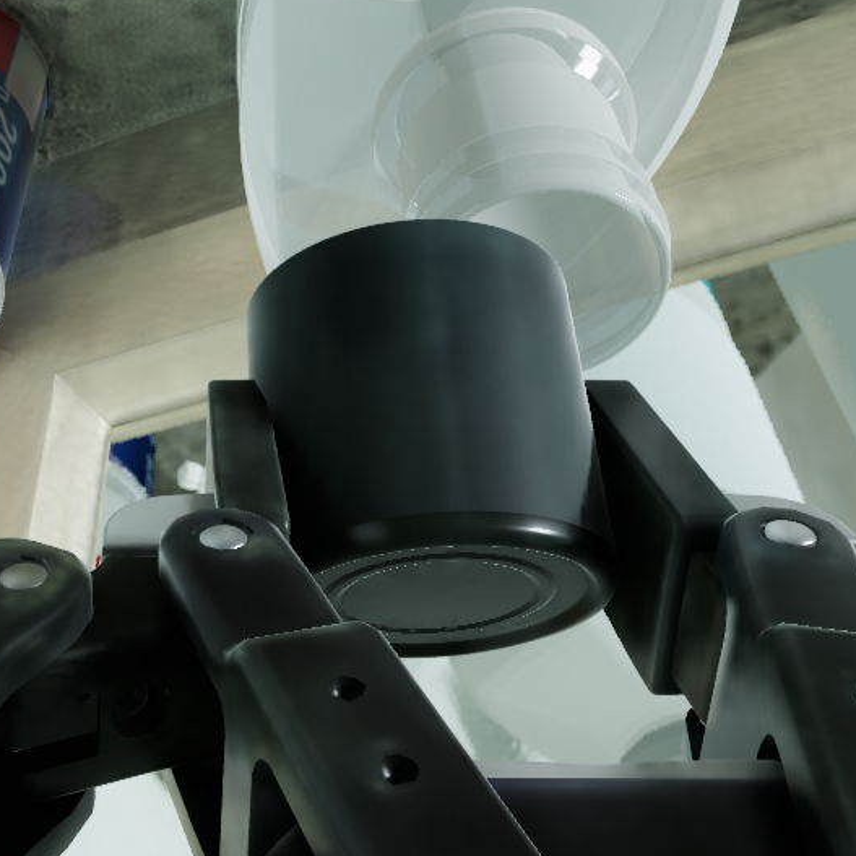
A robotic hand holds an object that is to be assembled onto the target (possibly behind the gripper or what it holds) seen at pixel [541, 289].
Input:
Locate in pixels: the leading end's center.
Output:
(402, 310)

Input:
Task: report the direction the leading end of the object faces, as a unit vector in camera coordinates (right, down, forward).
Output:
[0.00, -0.85, 0.52]

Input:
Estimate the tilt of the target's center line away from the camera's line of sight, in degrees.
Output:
39

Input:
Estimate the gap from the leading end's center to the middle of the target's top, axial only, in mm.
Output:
8

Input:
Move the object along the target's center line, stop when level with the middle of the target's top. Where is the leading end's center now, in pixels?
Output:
(397, 273)

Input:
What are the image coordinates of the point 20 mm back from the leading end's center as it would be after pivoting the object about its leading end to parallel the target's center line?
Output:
(417, 412)

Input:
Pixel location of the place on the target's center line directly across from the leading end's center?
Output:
(552, 327)

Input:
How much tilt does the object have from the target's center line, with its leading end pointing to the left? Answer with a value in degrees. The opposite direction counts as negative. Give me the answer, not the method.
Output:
-3

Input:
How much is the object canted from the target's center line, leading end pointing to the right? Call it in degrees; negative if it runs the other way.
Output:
3

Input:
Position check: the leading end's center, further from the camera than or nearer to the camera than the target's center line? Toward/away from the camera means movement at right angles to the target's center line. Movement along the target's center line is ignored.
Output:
Nearer

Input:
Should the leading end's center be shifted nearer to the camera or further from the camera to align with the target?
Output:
Further

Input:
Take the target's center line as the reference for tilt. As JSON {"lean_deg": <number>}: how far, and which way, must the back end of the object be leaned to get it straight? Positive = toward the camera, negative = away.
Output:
{"lean_deg": 19}

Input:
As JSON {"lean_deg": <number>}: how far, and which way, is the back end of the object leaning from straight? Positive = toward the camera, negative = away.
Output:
{"lean_deg": -19}

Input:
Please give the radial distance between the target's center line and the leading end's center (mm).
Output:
20
